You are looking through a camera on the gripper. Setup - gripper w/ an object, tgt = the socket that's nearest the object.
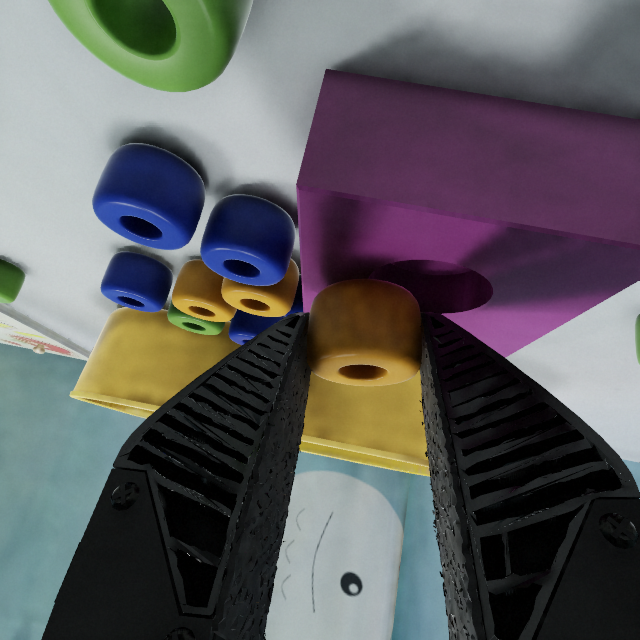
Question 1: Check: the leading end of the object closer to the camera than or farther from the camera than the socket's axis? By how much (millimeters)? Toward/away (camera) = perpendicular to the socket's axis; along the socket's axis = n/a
farther, 7.0 mm
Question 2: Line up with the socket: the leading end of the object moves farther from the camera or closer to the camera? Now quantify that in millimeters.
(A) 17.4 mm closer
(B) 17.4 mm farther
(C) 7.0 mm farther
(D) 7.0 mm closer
D
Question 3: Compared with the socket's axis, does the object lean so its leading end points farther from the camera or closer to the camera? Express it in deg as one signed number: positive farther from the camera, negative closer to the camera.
4
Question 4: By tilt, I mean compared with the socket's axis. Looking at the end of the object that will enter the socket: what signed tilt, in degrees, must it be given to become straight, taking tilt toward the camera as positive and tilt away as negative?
4°
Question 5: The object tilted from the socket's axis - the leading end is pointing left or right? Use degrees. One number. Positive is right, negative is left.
-8
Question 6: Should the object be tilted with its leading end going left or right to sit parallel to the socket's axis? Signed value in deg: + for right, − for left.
8
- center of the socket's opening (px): (427,289)
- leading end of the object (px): (364,301)
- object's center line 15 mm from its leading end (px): (363,356)
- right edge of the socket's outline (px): (491,298)
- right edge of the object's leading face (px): (417,302)
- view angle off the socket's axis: 65°
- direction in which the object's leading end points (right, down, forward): [0.07, -0.91, 0.41]
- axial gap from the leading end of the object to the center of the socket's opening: 2.4 mm
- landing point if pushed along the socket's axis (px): (366,293)
